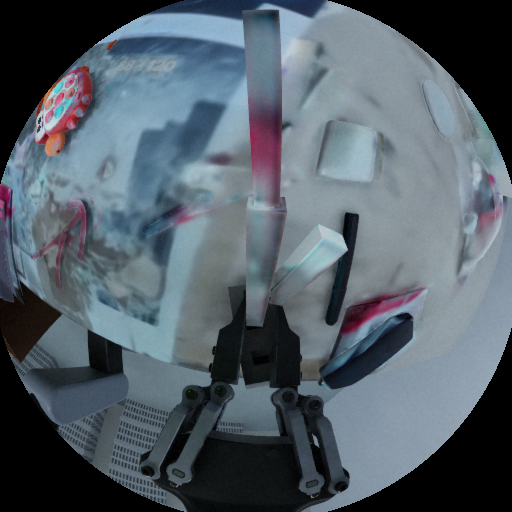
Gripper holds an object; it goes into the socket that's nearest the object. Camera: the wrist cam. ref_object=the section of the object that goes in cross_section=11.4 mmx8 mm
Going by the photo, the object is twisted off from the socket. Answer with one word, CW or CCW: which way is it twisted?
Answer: CW
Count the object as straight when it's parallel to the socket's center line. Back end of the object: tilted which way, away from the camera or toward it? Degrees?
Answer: Toward the camera, 5°
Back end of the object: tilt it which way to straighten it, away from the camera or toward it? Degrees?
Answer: Away from the camera, 5°
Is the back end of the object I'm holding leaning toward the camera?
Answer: Yes.
